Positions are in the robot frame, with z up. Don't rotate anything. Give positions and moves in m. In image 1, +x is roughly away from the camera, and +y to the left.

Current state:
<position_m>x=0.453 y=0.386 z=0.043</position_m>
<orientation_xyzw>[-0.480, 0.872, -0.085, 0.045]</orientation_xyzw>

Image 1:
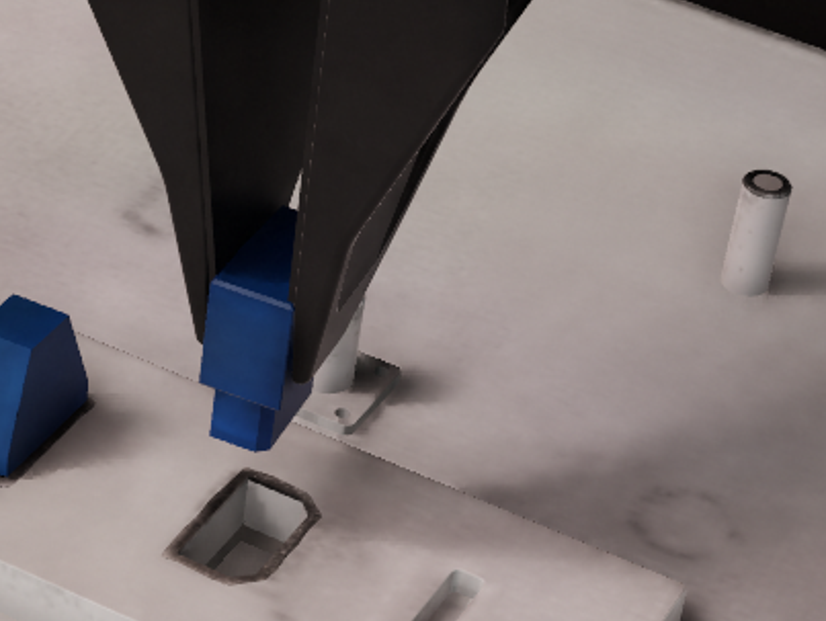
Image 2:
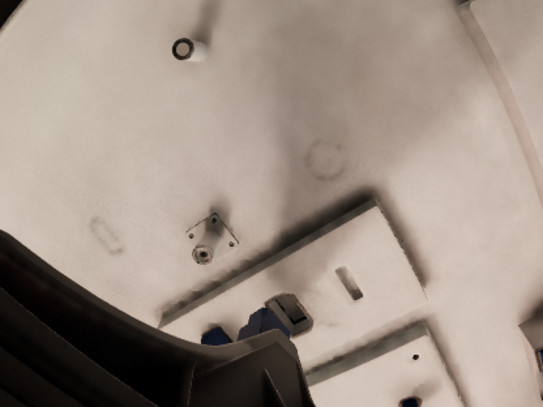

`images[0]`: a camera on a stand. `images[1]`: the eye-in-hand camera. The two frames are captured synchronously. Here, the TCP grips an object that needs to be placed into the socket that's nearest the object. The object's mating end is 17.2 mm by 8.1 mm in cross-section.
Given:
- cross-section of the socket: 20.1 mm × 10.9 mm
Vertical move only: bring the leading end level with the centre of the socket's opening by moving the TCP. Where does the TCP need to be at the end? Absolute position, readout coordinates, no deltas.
x=0.453 y=0.386 z=0.029
